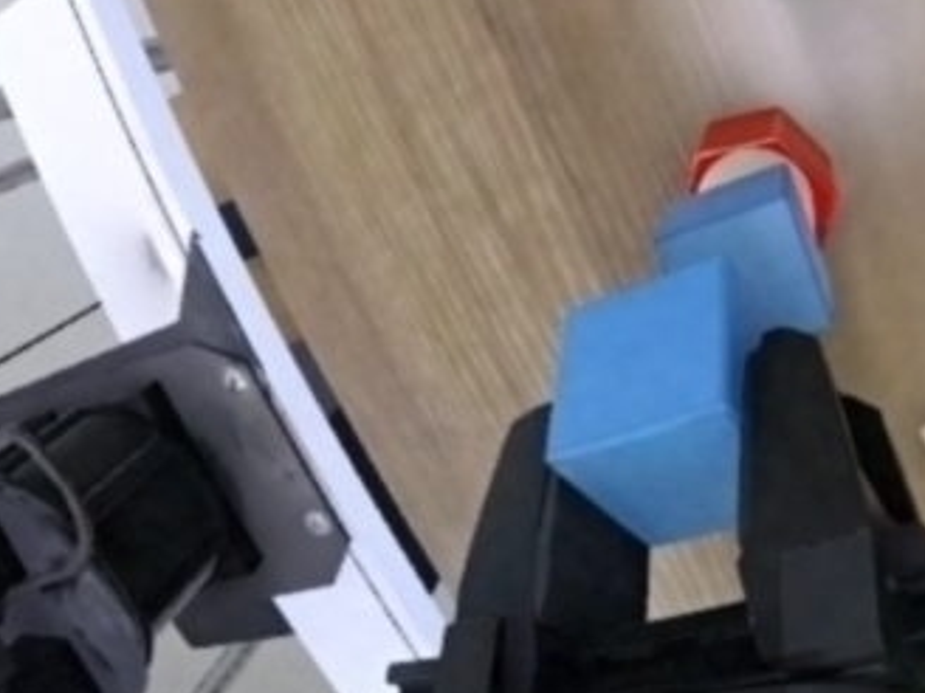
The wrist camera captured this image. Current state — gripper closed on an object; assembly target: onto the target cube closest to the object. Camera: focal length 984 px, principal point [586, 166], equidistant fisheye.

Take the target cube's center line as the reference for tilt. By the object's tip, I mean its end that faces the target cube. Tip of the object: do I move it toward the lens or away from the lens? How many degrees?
Away from the lens, 26°

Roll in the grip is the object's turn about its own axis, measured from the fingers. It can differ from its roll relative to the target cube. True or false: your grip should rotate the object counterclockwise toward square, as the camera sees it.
True

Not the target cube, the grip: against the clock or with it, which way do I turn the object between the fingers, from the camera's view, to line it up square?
against

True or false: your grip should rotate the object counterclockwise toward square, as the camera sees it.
True

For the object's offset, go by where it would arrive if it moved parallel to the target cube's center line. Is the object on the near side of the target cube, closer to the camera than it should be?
Yes

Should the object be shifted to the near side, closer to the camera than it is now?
No

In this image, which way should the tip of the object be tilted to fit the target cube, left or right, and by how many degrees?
Right, 8 degrees

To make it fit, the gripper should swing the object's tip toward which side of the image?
Right

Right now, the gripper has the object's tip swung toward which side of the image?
Left

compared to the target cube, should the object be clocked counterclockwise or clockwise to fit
clockwise

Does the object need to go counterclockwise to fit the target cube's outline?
No

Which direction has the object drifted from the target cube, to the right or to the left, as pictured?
It has drifted to the left.
